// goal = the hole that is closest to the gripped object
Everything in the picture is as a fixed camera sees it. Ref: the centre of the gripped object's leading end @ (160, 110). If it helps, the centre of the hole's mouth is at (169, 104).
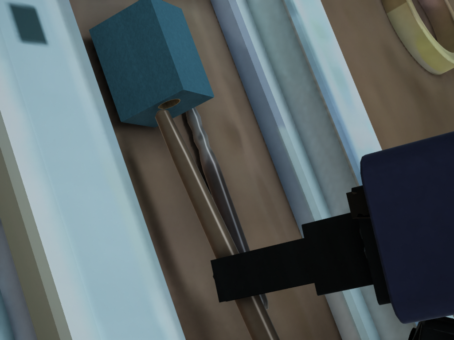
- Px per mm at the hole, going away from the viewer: 0.7

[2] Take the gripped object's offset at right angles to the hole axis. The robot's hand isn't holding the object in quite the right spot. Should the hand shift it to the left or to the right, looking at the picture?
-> It should shift it to the right.

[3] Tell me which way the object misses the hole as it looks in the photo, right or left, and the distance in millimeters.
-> Left, 4 millimeters
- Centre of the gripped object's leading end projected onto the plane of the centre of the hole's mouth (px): (157, 101)
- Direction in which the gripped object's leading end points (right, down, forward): [-0.42, -0.88, 0.23]
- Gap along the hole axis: 4 mm
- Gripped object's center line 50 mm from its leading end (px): (212, 224)

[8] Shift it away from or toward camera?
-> Away

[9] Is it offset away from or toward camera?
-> Toward
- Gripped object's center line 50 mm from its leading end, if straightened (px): (203, 229)
